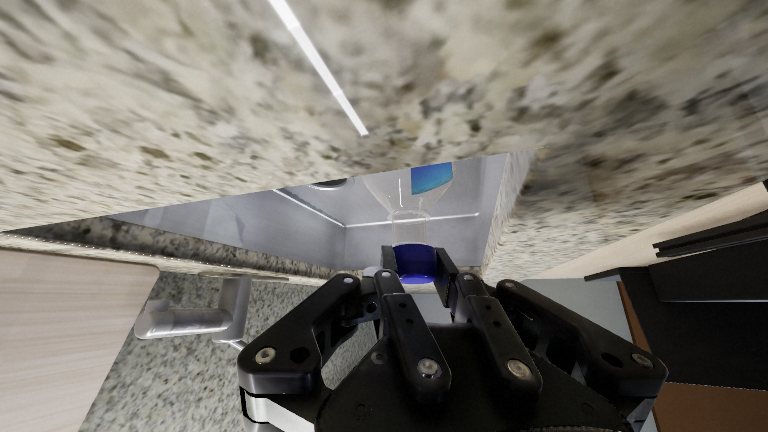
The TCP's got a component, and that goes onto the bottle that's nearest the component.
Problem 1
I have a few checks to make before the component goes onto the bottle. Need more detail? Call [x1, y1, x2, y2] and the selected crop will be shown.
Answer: [380, 190, 480, 290]
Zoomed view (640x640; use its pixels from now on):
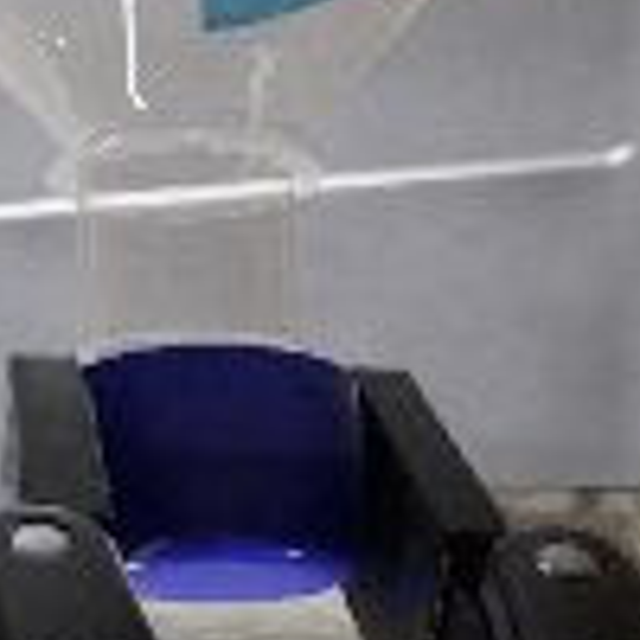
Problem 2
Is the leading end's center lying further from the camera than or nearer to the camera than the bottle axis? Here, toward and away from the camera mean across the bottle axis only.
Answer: Nearer
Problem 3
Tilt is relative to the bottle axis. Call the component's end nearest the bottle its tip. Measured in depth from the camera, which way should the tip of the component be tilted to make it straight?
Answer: Toward the camera
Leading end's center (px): (209, 387)
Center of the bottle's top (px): (188, 356)
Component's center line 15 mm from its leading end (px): (213, 534)
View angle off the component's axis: 73°
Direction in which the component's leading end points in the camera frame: [0.02, -0.91, 0.41]
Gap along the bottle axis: 0.006 m
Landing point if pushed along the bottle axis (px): (208, 328)
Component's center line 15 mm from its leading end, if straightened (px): (213, 536)
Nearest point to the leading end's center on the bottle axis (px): (189, 410)
